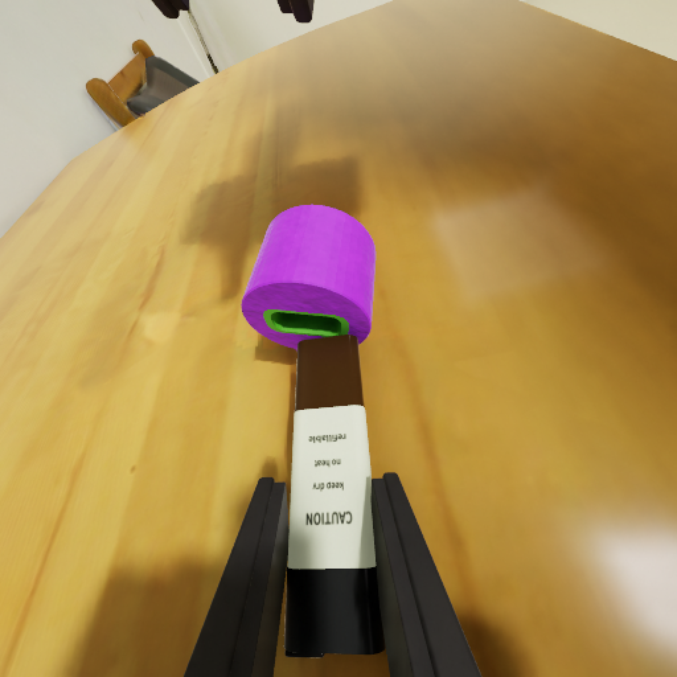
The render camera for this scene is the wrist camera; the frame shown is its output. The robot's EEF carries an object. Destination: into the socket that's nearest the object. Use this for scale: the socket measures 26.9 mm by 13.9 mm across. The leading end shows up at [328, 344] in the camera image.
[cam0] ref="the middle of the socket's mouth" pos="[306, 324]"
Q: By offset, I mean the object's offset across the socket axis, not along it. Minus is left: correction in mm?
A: -9.6 mm
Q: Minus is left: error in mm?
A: 9.6 mm
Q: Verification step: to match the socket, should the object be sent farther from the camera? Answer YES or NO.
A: NO
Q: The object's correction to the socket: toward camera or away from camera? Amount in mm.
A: Toward camera, 5.8 mm.
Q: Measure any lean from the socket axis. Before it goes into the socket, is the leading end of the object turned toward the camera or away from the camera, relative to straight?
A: away
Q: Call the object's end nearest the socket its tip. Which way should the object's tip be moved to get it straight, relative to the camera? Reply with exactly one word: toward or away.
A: toward
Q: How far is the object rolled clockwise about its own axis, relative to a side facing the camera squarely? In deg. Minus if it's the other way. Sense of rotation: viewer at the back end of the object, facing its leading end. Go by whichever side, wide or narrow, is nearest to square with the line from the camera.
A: -11
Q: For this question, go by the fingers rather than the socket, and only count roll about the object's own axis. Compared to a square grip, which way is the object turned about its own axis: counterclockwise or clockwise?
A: Counterclockwise
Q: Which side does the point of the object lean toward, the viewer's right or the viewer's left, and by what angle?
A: The viewer's left, 9°
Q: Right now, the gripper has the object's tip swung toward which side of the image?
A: Left
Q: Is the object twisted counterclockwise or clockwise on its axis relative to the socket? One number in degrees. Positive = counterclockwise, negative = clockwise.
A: 10
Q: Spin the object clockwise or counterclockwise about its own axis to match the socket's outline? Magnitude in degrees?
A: 10° clockwise
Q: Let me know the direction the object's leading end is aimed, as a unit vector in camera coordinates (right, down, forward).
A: [-0.04, -0.86, 0.51]
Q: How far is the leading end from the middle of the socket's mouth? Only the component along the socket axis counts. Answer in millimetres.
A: 3.7 mm
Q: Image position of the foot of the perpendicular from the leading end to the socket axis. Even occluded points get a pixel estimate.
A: [304, 332]
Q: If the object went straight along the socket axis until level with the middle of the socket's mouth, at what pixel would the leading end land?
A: [329, 336]
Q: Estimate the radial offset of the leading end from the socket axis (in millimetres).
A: 11.2
